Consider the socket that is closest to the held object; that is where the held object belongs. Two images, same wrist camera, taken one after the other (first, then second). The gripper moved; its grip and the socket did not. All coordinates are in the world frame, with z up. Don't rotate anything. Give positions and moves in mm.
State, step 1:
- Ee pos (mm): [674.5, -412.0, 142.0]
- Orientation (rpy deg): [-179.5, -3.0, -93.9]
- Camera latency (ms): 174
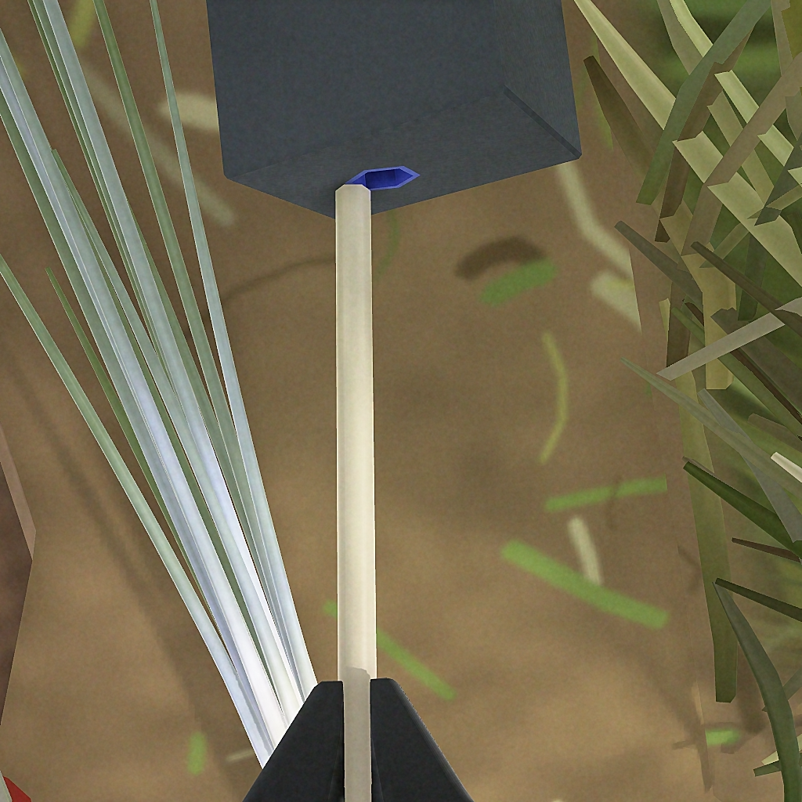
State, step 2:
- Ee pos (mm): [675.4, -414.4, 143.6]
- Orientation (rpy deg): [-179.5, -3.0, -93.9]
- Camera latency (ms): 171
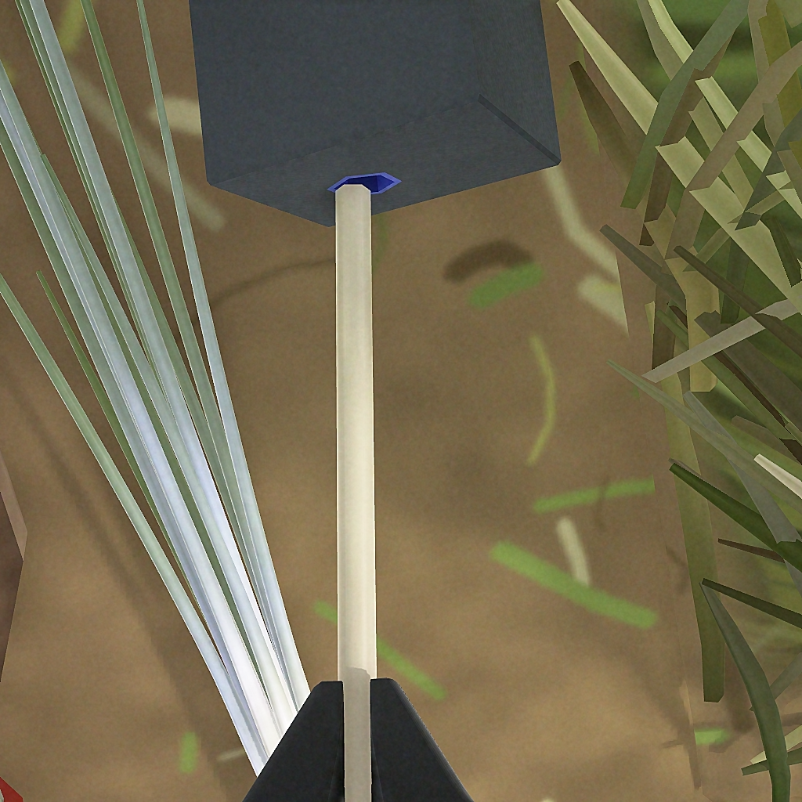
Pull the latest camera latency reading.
171 ms

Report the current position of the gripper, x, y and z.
[675.4, -414.4, 143.6]

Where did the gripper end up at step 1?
[674.5, -412.0, 142.0]

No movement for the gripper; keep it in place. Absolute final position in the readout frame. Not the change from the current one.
[675.4, -414.4, 143.6]
